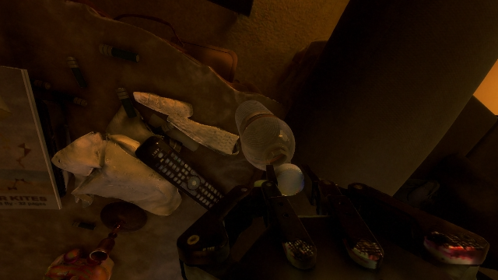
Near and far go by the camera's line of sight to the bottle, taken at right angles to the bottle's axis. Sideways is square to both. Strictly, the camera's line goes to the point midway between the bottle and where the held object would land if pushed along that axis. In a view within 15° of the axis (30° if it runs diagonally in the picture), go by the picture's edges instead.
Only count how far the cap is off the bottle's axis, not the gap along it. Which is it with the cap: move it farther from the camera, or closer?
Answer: Move it closer to the camera, 12.1 mm.
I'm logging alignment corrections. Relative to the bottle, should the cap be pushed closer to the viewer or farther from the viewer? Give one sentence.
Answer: It should be pushed closer to the viewer.
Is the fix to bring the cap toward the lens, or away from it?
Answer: Toward the lens, 12.1 mm.
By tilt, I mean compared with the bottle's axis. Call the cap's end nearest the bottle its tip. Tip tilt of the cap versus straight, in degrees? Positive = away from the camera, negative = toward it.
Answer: +12°
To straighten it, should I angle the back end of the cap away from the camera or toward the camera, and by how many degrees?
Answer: Away from the camera, 12 degrees
